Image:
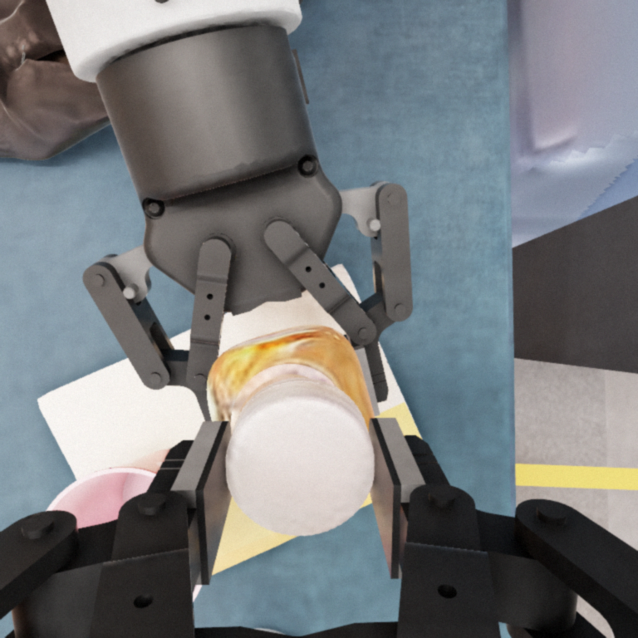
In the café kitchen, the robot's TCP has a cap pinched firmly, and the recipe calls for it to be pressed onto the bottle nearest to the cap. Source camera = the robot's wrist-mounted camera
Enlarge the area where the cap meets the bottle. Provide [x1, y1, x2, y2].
[180, 330, 400, 550]
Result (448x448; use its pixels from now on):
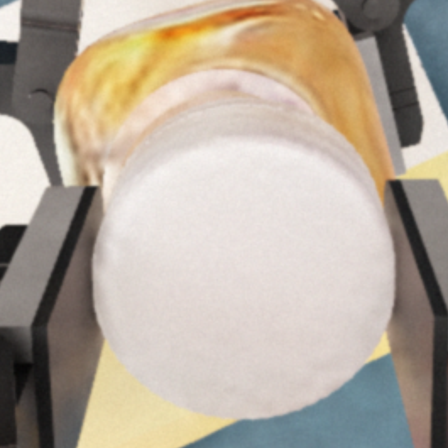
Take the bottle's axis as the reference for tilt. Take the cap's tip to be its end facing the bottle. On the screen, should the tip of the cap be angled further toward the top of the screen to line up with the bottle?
No
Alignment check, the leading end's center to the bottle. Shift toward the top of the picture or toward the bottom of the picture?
Up
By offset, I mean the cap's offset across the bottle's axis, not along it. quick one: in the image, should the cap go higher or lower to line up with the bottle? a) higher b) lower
a
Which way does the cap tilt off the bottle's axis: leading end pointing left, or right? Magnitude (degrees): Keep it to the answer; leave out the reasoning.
Left, 1°
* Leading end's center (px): (245, 228)
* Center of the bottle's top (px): (221, 202)
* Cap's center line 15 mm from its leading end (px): (244, 278)
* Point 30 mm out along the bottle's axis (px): (211, 248)
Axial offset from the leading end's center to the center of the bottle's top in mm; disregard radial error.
Hard to tell when looking along the axis: roughly 1 to 18 mm. A side view would settle it.
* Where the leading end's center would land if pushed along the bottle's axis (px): (246, 213)
